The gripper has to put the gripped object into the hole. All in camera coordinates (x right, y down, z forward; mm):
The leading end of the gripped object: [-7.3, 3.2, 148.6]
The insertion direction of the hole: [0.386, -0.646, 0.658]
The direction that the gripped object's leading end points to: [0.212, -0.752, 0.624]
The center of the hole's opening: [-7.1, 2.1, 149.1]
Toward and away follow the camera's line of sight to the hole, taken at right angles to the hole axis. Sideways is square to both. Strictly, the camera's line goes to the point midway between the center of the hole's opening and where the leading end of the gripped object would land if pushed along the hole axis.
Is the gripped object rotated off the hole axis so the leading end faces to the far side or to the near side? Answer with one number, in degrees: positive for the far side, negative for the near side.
-1
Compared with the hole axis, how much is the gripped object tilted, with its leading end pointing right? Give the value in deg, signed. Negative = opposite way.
-12
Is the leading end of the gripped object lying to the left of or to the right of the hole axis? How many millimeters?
Right, 0.3 mm
